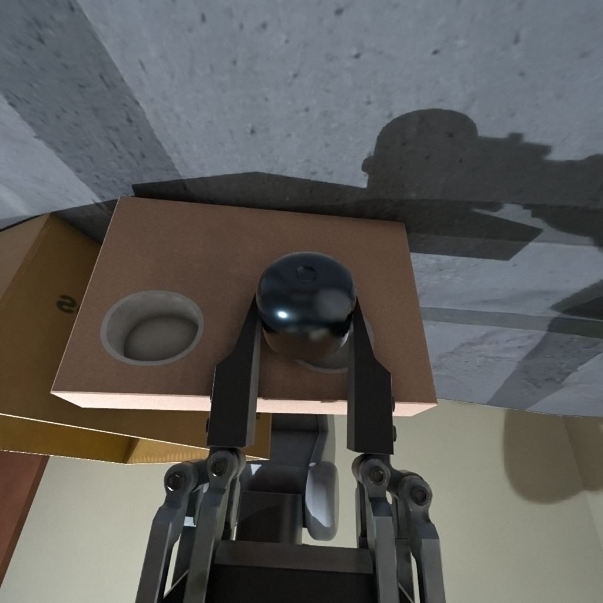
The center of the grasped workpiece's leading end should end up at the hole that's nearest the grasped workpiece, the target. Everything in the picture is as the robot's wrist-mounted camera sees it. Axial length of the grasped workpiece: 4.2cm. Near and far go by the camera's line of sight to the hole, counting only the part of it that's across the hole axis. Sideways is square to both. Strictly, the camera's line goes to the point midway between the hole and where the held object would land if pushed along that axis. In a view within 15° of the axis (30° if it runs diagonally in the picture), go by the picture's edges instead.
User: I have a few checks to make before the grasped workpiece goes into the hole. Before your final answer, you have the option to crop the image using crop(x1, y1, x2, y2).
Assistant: crop(180, 180, 430, 430)
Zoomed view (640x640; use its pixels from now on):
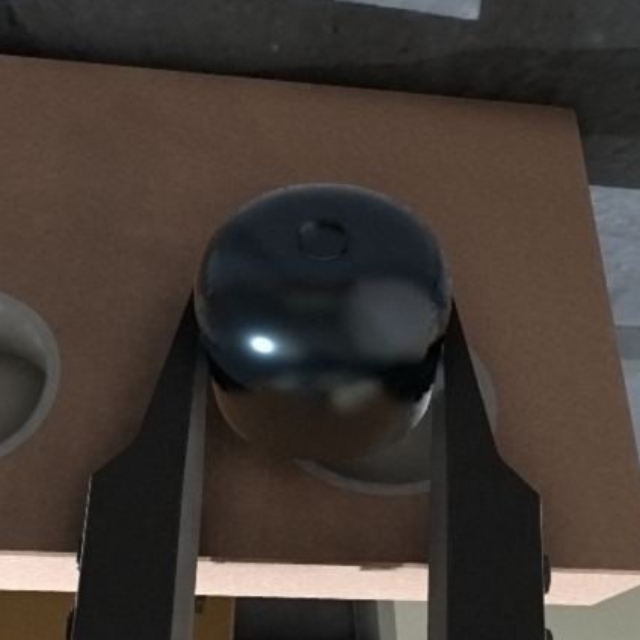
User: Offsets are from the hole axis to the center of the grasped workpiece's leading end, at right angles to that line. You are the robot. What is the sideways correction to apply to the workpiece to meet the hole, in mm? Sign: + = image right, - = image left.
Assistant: +11.1 mm
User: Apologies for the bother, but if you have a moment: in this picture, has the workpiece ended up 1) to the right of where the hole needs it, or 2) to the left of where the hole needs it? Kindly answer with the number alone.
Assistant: 2
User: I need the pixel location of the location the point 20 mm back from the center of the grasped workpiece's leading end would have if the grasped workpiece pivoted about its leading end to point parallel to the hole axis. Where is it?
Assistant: [341, 321]
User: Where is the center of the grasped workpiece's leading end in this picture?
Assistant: [322, 375]
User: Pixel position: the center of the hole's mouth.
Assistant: [382, 397]
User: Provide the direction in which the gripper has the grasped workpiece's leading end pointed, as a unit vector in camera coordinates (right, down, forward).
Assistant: [0.01, 0.49, 0.87]
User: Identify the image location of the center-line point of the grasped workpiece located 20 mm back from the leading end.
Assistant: [322, 319]
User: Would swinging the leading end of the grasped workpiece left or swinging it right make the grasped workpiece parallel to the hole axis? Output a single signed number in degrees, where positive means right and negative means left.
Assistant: -8
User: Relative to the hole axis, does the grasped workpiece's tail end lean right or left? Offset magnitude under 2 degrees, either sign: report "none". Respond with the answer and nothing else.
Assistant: left
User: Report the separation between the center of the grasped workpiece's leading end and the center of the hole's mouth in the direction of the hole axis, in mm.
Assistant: 7.7
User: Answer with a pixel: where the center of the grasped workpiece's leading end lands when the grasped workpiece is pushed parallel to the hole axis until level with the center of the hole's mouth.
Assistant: [316, 392]
